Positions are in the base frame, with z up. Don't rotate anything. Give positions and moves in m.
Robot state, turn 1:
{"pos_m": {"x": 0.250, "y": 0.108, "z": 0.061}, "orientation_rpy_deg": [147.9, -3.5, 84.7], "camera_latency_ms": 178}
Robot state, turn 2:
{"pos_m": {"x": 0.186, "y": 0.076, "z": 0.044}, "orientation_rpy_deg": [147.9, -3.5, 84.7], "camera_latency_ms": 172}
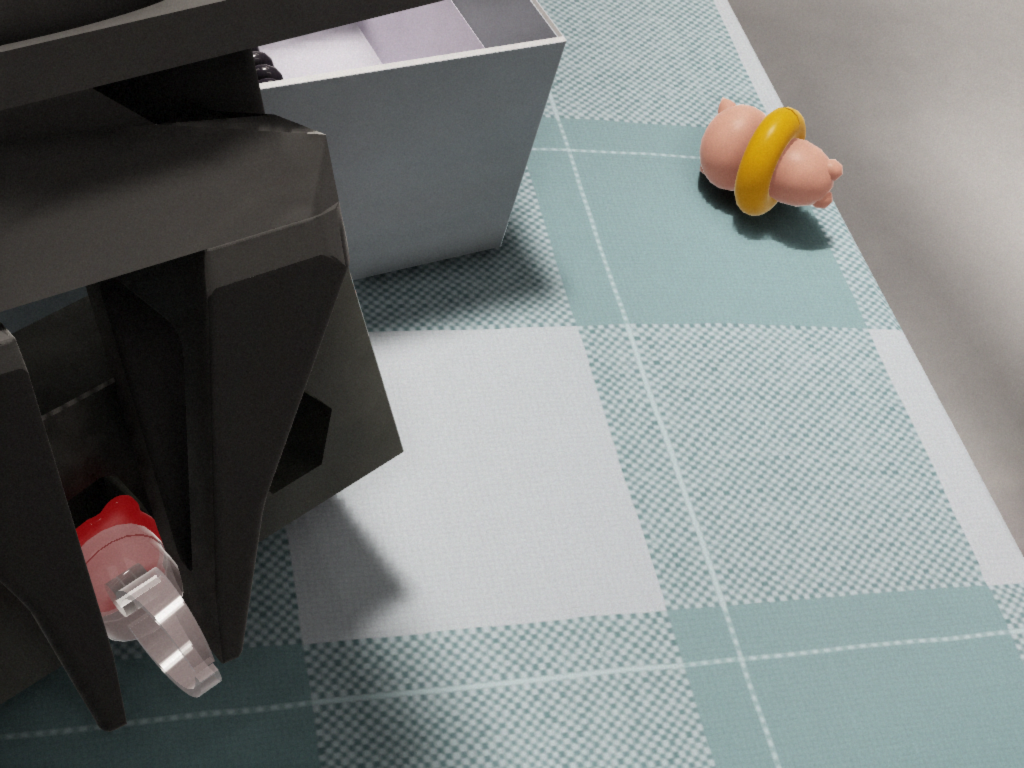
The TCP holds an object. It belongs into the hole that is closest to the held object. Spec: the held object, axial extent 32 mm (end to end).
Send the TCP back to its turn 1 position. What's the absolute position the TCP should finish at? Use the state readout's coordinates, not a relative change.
{"x": 0.250, "y": 0.108, "z": 0.061}
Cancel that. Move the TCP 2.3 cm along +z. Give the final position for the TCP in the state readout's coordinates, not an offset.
{"x": 0.186, "y": 0.076, "z": 0.067}
